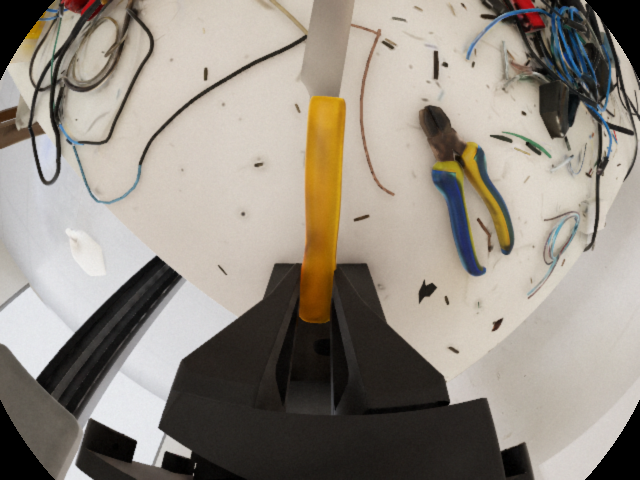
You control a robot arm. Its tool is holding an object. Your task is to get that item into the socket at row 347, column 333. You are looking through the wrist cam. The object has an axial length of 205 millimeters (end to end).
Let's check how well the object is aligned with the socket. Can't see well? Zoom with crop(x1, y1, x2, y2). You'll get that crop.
crop(220, 210, 430, 420)
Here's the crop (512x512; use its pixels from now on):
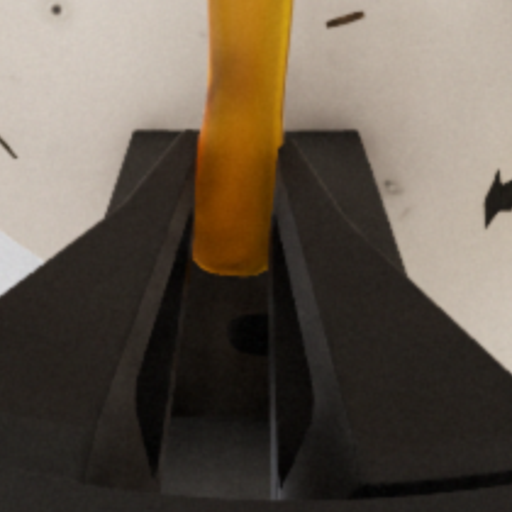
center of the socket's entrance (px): (275, 334)
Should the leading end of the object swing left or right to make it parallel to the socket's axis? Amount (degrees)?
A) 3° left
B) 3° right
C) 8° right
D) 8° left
B
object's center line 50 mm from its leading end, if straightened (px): (229, 43)
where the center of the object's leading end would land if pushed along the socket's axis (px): (232, 294)
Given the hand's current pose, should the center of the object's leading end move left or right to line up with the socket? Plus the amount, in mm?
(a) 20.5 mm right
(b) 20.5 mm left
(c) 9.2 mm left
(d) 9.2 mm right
d
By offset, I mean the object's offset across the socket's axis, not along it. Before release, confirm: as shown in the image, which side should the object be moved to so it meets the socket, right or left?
Right
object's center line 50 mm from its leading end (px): (246, 43)
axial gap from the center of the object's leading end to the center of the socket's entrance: 8.2 mm
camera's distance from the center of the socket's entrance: 12.6 cm
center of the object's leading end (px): (232, 267)
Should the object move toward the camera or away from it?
toward
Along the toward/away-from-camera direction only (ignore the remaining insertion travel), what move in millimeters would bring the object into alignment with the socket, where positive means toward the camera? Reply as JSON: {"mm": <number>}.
{"mm": 11.7}
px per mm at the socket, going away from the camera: 3.5
